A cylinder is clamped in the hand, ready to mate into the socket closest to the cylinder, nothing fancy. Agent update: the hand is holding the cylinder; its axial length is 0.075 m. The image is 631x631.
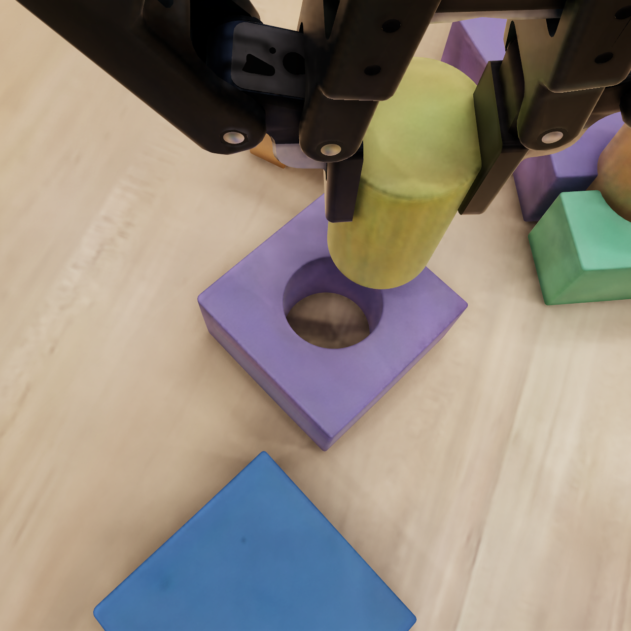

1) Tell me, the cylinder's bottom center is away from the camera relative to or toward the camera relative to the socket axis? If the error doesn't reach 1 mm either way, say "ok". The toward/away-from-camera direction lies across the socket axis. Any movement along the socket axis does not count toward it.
away

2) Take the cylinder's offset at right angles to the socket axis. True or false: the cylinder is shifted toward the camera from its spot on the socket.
False

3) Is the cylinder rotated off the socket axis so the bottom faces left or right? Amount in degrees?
0°

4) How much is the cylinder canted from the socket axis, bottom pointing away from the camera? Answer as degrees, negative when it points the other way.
8

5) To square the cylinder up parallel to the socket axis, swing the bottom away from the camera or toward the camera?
toward
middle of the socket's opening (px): (333, 301)
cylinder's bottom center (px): (380, 238)
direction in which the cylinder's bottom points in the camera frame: [-0.01, 0.23, 0.97]
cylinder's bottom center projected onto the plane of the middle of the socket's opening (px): (371, 267)
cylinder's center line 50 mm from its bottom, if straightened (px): (406, 153)
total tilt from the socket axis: 8°
